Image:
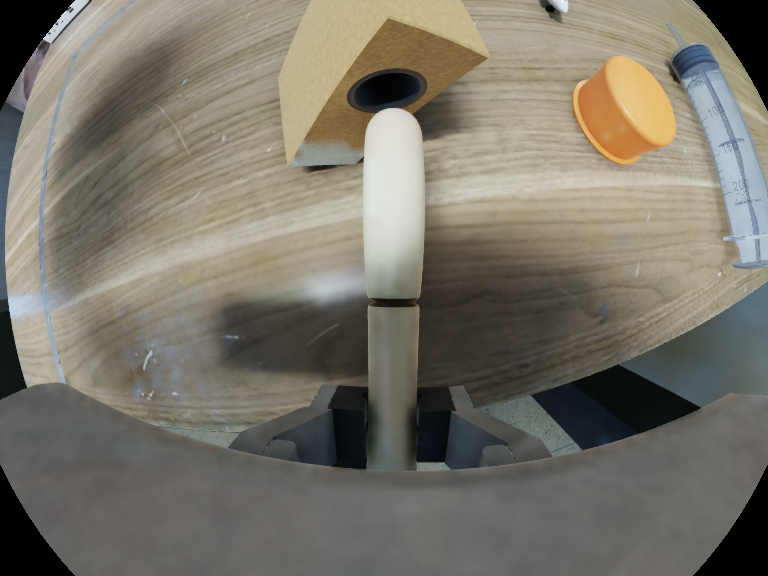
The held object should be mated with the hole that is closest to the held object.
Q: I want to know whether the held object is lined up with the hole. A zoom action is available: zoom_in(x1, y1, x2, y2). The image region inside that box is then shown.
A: zoom_in(240, 0, 570, 330)
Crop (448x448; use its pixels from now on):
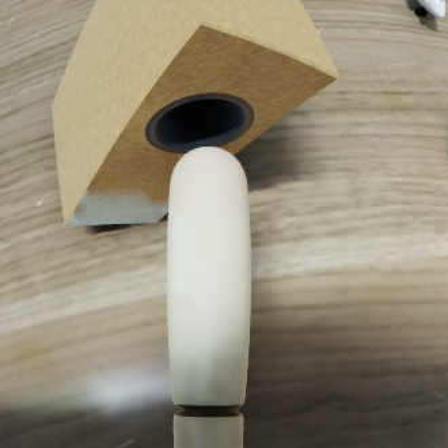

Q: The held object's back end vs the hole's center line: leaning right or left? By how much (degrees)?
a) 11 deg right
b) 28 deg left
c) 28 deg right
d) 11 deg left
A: d

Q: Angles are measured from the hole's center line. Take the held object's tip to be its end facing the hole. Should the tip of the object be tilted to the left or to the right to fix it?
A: The tip should be tilted to the left.

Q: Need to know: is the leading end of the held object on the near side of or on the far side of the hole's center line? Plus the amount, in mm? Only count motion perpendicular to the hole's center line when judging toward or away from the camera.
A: 0 mm

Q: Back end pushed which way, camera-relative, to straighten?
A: Away from the camera.

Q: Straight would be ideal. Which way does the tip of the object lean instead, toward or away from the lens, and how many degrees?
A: Away from the lens, 5°

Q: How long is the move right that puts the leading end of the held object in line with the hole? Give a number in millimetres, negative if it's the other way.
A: 0

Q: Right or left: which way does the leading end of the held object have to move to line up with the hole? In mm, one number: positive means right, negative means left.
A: 0
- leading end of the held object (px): [208, 153]
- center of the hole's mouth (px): [200, 126]
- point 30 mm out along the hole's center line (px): [229, 244]
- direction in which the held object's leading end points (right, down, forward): [0.01, -1.00, -0.01]
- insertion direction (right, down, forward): [-0.20, -0.98, -0.07]
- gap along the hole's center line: 8 mm
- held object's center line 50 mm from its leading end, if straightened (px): [258, 375]
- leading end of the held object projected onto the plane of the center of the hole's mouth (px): [201, 126]
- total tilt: 12 deg
